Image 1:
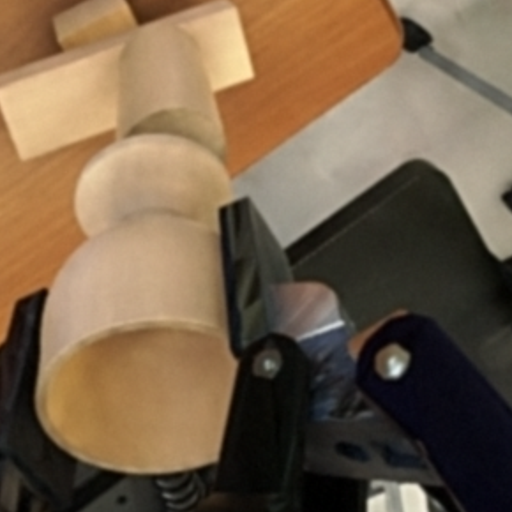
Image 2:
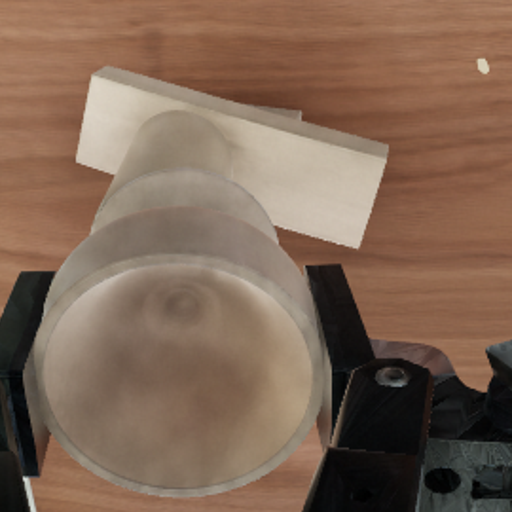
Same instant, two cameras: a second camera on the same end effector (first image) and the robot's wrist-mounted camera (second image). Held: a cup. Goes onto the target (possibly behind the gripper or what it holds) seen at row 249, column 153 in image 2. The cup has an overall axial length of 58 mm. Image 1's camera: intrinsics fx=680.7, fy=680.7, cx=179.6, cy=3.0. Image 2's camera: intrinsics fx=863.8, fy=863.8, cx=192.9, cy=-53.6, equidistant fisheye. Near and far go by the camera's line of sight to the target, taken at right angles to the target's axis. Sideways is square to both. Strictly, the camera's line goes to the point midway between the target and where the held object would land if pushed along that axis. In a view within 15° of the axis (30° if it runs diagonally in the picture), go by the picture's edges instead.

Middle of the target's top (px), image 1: (173, 160)
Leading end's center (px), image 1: (154, 194)
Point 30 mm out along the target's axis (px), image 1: (203, 222)
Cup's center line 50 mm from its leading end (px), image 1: (157, 367)
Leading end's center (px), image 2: (183, 255)
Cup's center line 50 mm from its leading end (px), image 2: (177, 362)
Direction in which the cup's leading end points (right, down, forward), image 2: [0.01, -0.02, 1.00]
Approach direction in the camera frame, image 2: [0.26, -0.09, 0.96]
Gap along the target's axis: 5.6 mm
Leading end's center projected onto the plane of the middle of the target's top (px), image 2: (190, 244)
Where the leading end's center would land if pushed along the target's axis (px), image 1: (150, 183)
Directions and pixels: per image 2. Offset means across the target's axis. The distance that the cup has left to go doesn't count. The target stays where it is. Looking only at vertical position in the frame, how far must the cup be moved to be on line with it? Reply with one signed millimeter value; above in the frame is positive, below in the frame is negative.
-2.4 mm
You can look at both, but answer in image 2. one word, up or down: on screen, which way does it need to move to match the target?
down
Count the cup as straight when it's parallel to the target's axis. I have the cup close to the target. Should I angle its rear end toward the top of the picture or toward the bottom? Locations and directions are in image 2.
Bottom
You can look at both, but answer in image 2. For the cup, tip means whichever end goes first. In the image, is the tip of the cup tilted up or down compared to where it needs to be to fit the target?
down
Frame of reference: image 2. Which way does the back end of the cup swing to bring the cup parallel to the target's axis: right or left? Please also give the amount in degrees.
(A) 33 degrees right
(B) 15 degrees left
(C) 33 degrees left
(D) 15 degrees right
B
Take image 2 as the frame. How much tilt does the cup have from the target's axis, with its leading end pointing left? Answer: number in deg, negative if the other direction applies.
+15
